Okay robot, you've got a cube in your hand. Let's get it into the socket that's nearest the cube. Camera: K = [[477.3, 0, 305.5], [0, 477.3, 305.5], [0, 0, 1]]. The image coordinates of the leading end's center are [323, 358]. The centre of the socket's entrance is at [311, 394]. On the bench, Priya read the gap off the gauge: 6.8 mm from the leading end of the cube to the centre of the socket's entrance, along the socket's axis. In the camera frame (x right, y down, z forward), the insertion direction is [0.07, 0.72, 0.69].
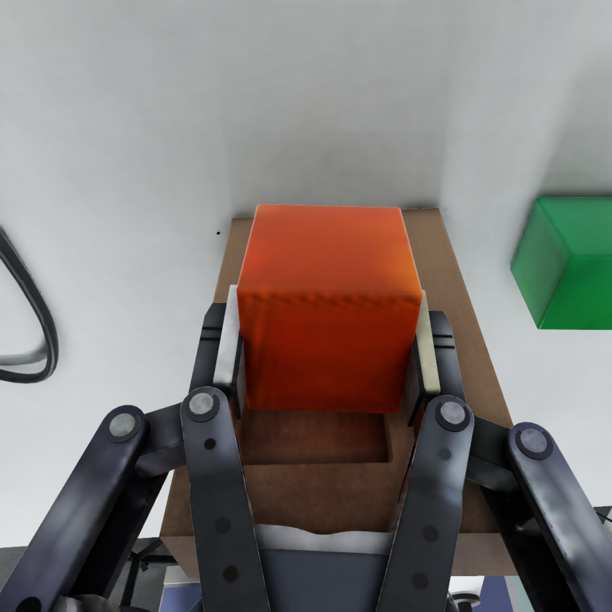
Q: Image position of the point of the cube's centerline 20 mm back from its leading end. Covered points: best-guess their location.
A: [325, 316]
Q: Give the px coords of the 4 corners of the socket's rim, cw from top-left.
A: [246, 342], [378, 337], [393, 462], [228, 465]
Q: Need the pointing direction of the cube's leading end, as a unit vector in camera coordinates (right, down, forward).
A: [-0.01, 0.78, 0.62]
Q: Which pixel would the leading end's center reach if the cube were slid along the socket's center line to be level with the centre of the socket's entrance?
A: [324, 370]
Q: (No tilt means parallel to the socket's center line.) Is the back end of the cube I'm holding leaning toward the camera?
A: No.
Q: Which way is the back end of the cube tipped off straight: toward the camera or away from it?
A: The back end is tipped away from the camera.
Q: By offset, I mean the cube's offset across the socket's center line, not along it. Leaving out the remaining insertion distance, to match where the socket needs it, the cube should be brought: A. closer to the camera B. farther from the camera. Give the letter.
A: A
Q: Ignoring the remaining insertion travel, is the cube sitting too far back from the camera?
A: Yes.
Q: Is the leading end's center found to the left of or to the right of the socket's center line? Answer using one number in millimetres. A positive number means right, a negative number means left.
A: 5.6
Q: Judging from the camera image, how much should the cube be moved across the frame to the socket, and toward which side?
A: 5.6 mm toward the left
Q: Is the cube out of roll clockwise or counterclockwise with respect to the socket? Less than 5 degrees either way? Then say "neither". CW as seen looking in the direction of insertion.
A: neither
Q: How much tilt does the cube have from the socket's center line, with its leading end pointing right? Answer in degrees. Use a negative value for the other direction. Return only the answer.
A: -5
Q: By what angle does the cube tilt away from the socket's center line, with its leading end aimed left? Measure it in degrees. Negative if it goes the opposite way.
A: 5
